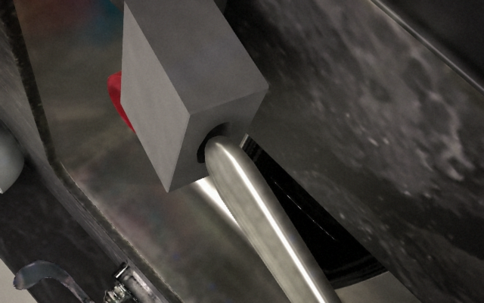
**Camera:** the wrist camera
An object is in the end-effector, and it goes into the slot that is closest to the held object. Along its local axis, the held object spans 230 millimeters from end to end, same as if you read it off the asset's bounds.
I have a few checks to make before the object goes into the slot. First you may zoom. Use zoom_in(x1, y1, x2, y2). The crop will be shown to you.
zoom_in(140, 40, 400, 300)
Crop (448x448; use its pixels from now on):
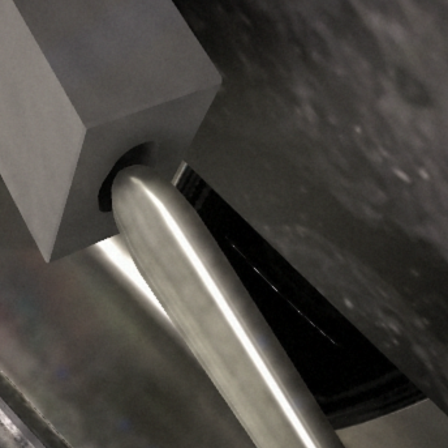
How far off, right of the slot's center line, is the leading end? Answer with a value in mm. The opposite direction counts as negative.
-0.5
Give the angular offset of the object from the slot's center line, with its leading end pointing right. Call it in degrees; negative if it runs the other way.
-3
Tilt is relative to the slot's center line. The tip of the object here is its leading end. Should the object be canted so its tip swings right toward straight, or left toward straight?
Right
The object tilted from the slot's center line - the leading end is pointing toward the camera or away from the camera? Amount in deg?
Toward, 2°
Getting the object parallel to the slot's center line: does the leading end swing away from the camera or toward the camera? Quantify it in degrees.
Away, 2°
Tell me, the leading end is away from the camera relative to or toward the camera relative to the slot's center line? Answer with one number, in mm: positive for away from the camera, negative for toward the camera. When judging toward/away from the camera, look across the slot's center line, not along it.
-8.7
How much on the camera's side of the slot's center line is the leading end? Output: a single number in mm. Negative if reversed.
8.7
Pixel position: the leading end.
(119, 172)
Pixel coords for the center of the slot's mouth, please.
(127, 179)
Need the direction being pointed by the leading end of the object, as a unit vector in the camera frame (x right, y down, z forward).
[-0.54, -0.80, 0.27]
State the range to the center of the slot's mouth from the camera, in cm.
12.8 cm
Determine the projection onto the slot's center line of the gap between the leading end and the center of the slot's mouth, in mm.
1.7 mm
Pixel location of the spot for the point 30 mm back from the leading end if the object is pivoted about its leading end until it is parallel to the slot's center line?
(219, 346)
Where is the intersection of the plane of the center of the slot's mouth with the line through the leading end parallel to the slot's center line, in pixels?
(114, 163)
